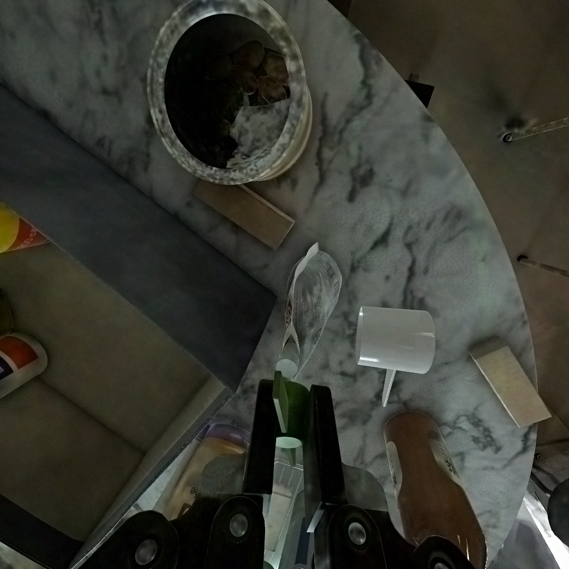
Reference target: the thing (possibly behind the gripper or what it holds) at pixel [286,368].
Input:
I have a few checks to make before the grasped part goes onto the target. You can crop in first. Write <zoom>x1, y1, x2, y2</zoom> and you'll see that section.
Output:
<zoom>210, 340, 360, 490</zoom>
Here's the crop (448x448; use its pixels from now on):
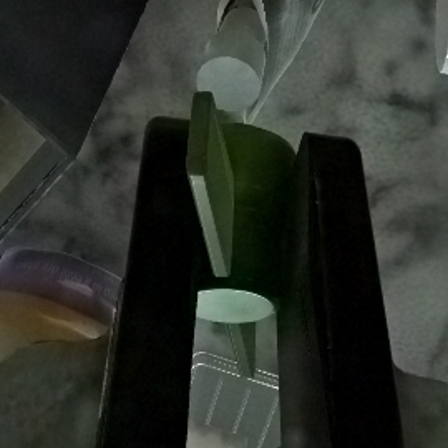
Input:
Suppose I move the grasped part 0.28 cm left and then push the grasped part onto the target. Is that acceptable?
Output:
No. Swing the grasped part's rear end 10° left and 21° towards the camera, pivoting on its leading end. Then make that move, and guide it straight on.
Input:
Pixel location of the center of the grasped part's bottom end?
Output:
(233, 145)
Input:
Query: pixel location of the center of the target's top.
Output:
(228, 84)
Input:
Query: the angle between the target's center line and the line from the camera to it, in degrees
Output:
37°
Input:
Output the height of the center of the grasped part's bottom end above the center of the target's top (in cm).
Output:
1.29 cm
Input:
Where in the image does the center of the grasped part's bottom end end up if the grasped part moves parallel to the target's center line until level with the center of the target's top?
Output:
(246, 88)
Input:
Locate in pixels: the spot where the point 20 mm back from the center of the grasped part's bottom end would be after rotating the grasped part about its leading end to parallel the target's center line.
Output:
(206, 262)
